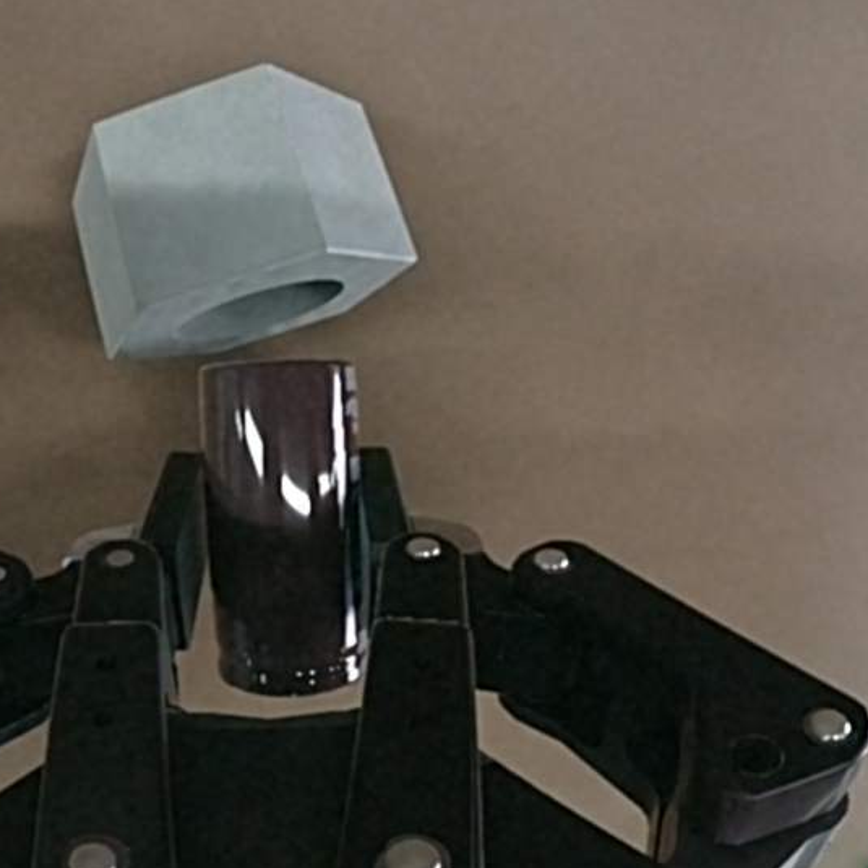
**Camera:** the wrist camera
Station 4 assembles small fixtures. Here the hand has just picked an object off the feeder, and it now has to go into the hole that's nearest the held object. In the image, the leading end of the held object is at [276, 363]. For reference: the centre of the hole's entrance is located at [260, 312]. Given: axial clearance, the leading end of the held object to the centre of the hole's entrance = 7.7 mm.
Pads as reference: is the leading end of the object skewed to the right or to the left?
Left
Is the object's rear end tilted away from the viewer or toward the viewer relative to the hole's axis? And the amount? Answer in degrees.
Away, 5°
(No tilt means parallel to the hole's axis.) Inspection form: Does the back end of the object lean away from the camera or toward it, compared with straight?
The back end leans 5° away from the camera.
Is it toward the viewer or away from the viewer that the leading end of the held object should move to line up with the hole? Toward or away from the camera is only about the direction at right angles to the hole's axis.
Toward
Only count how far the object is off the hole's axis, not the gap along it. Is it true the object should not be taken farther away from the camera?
Yes
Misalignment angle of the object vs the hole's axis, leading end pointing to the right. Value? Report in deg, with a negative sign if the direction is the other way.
+14
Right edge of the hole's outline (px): [344, 287]
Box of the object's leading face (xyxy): [198, 358, 354, 368]
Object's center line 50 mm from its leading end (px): [290, 622]
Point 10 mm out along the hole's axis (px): [276, 367]
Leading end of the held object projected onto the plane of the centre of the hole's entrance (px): [265, 325]
